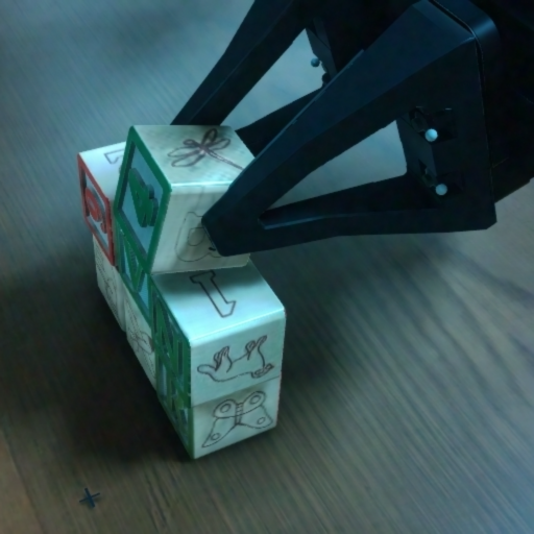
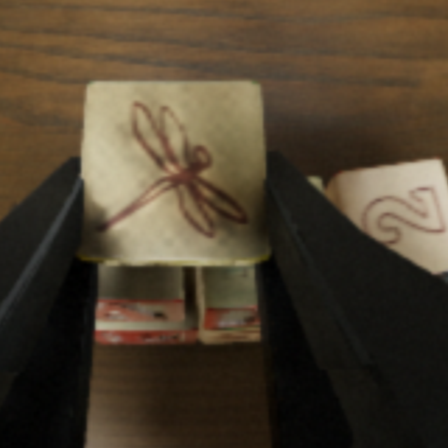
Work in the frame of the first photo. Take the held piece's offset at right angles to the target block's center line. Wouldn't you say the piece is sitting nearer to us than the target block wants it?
No
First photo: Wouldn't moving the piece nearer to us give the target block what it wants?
Yes
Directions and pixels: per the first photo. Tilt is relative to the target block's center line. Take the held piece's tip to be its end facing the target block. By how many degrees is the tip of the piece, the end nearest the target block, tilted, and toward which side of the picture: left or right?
13° to the left
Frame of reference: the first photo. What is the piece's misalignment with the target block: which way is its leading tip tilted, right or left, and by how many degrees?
Left, 13 degrees
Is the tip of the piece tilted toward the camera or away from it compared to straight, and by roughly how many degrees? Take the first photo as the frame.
Toward the camera, 5°
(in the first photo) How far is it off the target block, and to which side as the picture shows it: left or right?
11 mm to the left
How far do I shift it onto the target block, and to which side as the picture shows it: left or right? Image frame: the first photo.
11 mm to the right
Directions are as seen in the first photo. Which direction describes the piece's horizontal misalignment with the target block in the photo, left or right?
Left
